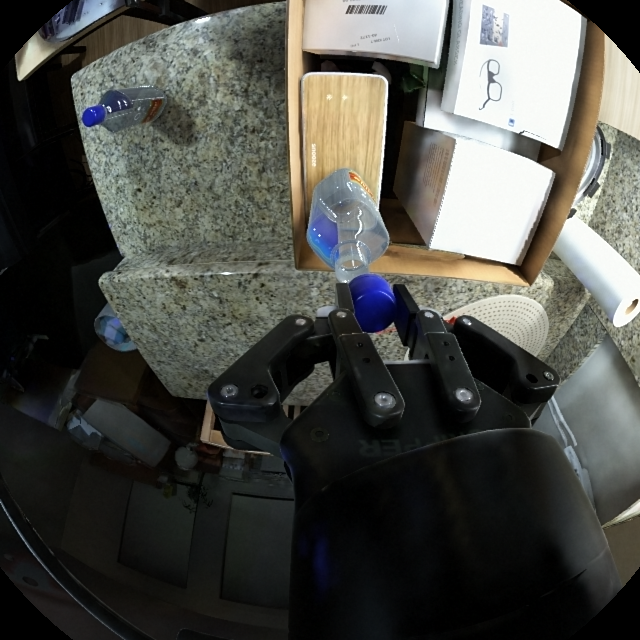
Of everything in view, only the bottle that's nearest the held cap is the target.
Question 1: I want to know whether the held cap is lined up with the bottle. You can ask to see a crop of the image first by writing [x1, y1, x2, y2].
[300, 220, 430, 350]
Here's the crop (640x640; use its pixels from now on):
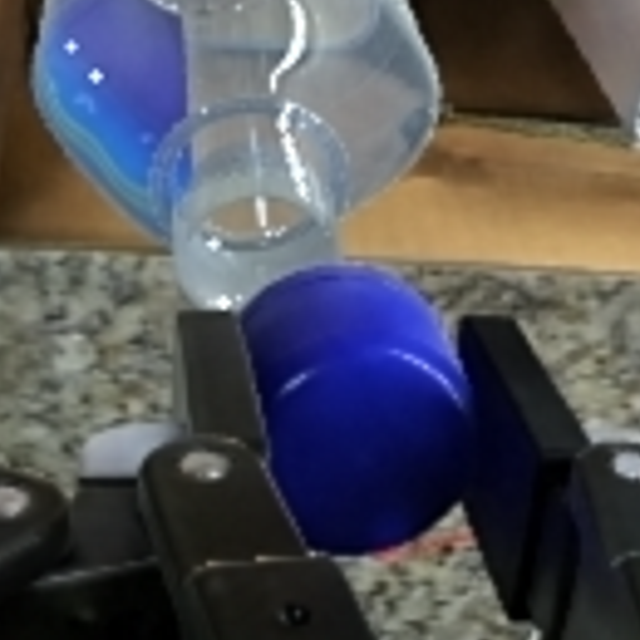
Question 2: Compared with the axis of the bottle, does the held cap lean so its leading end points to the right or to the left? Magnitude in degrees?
Left, 4°
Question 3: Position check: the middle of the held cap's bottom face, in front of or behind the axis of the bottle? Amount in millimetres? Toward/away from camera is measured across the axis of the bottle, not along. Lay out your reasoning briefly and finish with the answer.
Leading end at x=332, y=373, bottle at x=259, y=260
Gap along the axis ≈ 32.1 mm
Pushed straight on, it lands at x=309, y=232
Its miss has a component of 20.9 px toward the viewer
Scale that way ≈ 5.55 px/mm
Offset = 20.9 / 5.55 = 3.8 mm
So: In front, 3.8 mm
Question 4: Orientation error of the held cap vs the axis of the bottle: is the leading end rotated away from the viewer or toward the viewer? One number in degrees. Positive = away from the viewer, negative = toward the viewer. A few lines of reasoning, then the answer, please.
Leading end at x=332, y=373
20 mm back along its center line: x=359, y=451
If it were straight, that would be at x=349, y=482
The difference has a component of 26.0 px toward the viewer
At about 6.12 px/mm, that's 26.0 / 6.12 = 4.2 mm
Its back end leans asin(4.2 / 20) = 12° that way, so its leading end points away from the viewer
So: +12
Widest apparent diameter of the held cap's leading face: 236 px
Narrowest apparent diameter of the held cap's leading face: 207 px
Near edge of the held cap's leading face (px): x=317, y=265
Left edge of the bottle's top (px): x=174, y=271
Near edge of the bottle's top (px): x=247, y=188
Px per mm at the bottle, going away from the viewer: 5.5
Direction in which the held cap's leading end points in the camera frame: [-0.01, -0.53, 0.85]
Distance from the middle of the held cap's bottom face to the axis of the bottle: 8.8 mm
